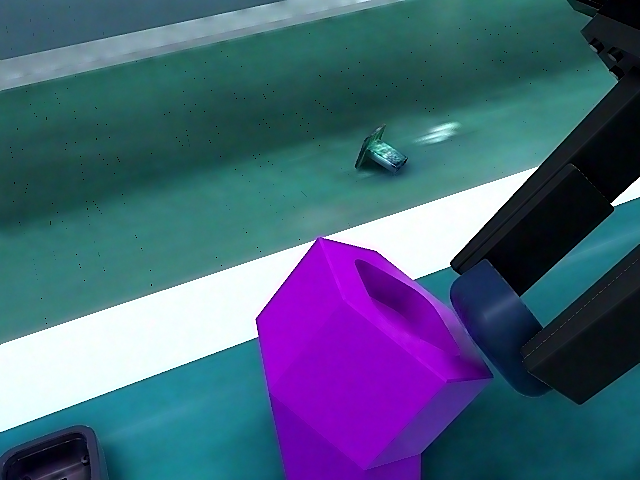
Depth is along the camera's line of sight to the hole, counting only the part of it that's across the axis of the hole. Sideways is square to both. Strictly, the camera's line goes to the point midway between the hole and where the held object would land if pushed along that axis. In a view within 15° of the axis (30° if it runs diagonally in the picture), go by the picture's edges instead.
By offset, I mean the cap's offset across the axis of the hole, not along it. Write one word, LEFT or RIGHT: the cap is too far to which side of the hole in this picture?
RIGHT
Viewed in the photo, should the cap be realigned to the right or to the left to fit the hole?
Left
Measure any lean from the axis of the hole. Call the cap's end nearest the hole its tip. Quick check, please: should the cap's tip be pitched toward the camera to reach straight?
No
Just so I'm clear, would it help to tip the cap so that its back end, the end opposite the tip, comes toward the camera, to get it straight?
Yes
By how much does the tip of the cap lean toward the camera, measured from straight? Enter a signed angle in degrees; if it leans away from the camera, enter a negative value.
10.7°
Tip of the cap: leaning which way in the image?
Left
